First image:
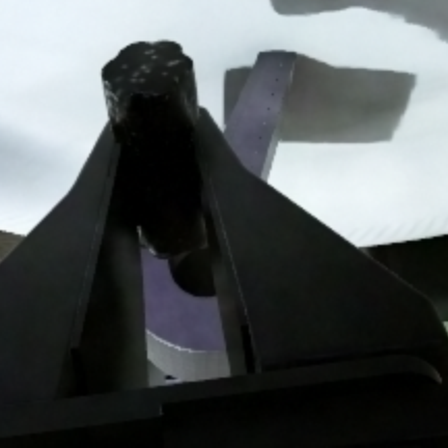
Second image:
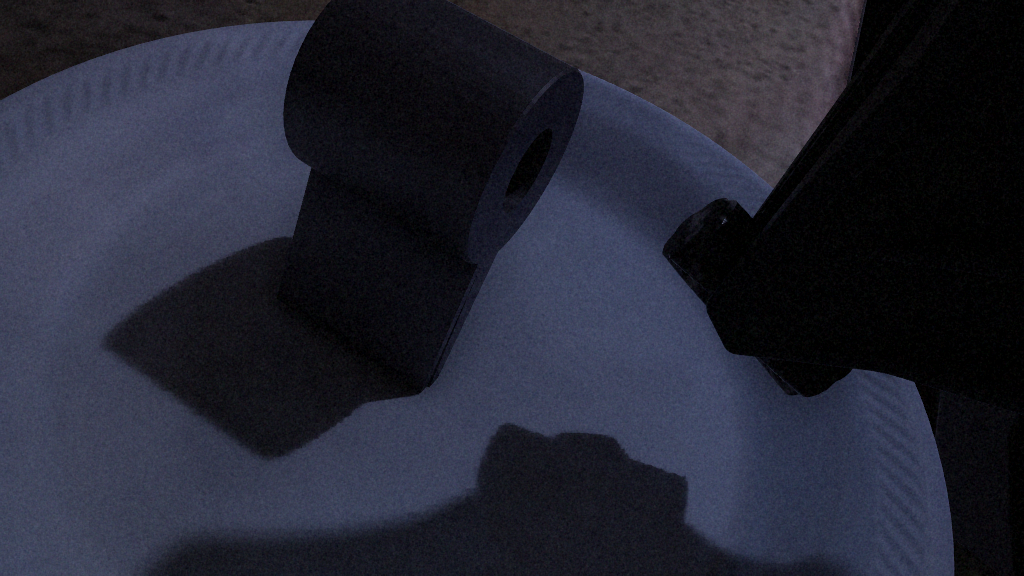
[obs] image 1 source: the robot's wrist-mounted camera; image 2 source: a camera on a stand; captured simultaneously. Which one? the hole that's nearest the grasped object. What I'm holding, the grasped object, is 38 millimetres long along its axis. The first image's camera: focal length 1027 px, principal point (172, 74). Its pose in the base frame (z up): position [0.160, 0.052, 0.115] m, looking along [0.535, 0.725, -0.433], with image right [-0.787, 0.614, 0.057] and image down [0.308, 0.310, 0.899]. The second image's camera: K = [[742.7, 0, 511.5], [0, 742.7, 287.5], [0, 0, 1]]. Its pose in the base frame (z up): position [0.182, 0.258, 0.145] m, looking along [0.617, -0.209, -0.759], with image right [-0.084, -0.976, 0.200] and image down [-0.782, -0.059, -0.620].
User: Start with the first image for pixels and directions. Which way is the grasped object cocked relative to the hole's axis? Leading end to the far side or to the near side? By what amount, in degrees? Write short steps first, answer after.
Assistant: Leading end at (173, 229)
30 mm back along its center line: (152, 103)
If it were straight, that would be at (168, 173)
The difference has a component of 78.5 px to the far side
At about 5.68 px/mm, that's 78.5 / 5.68 = 13.8 mm
Its back end leans asin(13.8 / 30) = 27° that way, so its leading end points to the near side
Answer: 27 degrees to the near side

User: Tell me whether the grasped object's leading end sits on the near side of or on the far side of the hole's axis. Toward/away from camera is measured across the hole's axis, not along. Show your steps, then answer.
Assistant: The first image: leading end at (173, 229), hole at (206, 257)
The second image: leading end at (696, 225), hole at (527, 171)
Let g be the gap along the axis, d the offset away from the first image's camera, and s the offset to the right in the first image
s ≈ -6.2 mm
In the first image it looks 5.2 mm out along the axis: 0.27 g + 0.96 d + 0.05 s = 5.2
In the second image it looks 30.9 mm out along the axis: 0.97 g + 0.17 d - 0.19 s = 30.9
Solving: g = 31.2 mm, d = -3.0 mm
Answer: Near side

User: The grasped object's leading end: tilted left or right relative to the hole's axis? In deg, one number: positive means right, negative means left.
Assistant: 4

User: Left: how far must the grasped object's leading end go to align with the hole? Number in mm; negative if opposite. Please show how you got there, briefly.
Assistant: Leading end at (173, 229), hole at (206, 257)
Gap along the axis ≈ 31.3 mm
Pushed straight in, it lands at (178, 272)
Its miss has a component of 28.8 px left
Scale that way ≈ 4.69 px/mm
Offset = 28.8 / 4.69 = 6.1 mm
Answer: -6.1
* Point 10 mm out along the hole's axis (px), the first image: (206, 243)
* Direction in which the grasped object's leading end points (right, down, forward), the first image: [0.12, 0.79, 0.60]
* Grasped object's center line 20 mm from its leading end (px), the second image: (764, 303)
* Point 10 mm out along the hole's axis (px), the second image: (574, 197)
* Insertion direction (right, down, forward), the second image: [-0.84, -0.51, 0.20]
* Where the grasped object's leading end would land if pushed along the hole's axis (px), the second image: (547, 143)
